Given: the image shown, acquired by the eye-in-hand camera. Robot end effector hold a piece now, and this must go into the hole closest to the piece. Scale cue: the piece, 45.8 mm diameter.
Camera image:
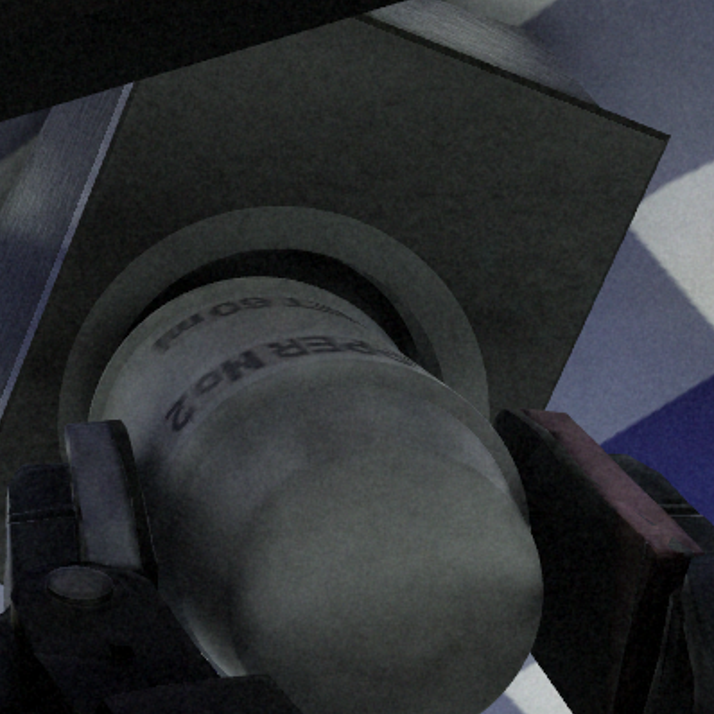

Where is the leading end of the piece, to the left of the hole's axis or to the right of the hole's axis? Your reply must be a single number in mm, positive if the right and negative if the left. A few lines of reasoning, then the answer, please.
Leading end at (252, 442), hole at (272, 421)
Gap along the axis ≈ 1.2 mm
Pushed straight in, it lands at (251, 441)
Its miss has a component of 20.4 px to the left
Scale that way ≈ 7.3 px/mm
Offset = 20.4 / 7.3 = 2.8 mm
Answer: -2.8
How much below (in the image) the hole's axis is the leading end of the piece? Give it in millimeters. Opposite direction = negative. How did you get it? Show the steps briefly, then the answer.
Leading end at (252, 442), hole at (272, 421)
Gap along the axis ≈ 1.2 mm
Pushed straight in, it lands at (251, 441)
Its miss has a component of 19.8 px toward the bottom of the picture
Scale that way ≈ 7.13 px/mm
Offset = 19.8 / 7.13 = 2.8 mm
Answer: 2.8
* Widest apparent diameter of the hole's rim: 350 px
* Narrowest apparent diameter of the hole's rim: 335 px
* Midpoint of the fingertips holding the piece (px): (300, 484)
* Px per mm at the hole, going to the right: 7.3
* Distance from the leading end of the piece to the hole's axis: 3.9 mm
